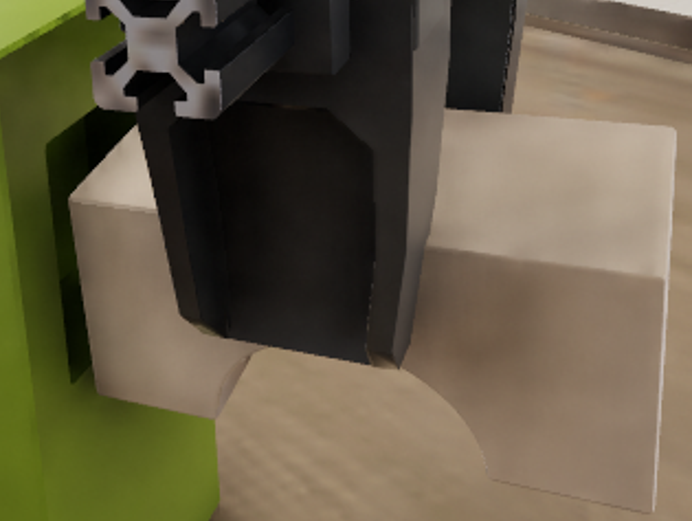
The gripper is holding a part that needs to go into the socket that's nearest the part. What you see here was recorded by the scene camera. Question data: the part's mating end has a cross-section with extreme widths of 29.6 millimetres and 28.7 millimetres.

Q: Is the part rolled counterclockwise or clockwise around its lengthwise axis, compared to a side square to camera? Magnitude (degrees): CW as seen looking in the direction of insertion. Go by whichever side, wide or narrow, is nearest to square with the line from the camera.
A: Counterclockwise, 36°

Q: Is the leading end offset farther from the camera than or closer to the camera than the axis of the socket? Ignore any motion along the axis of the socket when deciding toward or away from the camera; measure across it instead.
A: Farther

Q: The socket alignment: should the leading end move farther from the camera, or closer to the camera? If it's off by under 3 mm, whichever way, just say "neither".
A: neither

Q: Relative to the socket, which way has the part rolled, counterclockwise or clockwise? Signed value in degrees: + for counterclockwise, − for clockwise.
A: 6

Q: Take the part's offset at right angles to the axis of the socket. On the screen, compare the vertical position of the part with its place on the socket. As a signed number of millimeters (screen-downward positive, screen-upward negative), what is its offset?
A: +2.6 mm

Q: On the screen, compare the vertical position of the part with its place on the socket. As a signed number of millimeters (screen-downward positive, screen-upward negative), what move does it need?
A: -2.6 mm

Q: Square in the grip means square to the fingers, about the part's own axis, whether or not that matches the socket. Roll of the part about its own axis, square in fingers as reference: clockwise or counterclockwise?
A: Counterclockwise

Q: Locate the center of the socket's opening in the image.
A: (122, 210)

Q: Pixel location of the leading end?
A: (132, 232)

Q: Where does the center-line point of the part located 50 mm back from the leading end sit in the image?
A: (536, 293)

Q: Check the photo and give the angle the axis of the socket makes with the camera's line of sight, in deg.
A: 64°

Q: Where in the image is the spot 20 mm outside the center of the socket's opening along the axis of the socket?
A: (268, 232)

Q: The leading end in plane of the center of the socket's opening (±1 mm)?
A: Yes

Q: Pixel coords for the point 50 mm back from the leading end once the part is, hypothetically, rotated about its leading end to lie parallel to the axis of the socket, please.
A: (536, 297)

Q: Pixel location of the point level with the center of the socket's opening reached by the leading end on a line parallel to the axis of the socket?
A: (126, 231)

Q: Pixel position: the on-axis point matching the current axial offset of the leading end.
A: (127, 211)
